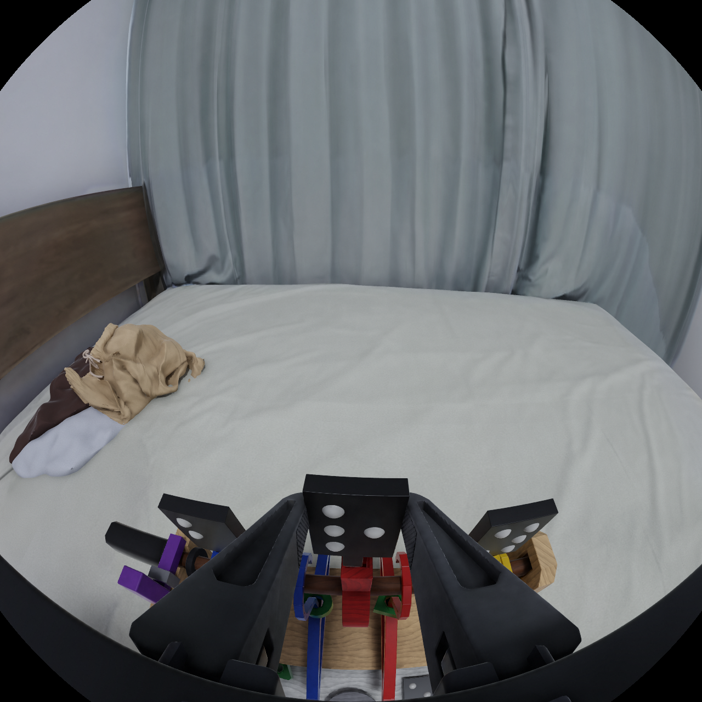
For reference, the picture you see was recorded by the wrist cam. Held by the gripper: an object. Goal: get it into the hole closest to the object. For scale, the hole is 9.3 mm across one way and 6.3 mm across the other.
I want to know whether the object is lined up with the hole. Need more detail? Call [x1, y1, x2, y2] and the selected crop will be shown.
[300, 520, 400, 620]
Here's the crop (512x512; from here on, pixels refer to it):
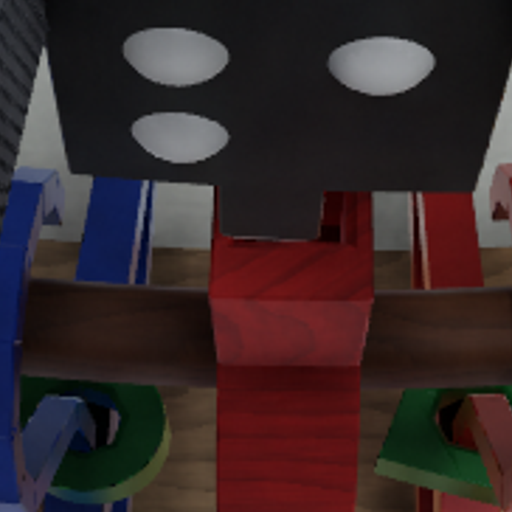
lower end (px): (270, 224)
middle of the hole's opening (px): (292, 208)
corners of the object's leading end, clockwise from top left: (228, 202), (313, 206), (312, 247), (225, 243)
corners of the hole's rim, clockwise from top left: (236, 172), (350, 173), (350, 244), (233, 242)
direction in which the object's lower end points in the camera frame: [-0.01, 0.90, 0.44]
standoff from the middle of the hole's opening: 7.9 mm
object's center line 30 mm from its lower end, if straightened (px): (268, 85)
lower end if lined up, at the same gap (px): (293, 178)

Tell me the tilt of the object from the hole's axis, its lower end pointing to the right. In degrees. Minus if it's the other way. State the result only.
-1

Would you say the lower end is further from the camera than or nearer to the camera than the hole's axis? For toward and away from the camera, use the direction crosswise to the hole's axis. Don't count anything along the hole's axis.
nearer

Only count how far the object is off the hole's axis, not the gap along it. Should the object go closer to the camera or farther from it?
Farther

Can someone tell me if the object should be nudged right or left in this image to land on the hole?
It should be nudged right.

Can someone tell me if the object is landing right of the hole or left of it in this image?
It's landing left of it.

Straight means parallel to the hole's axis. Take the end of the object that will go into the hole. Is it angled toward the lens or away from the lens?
Toward the lens
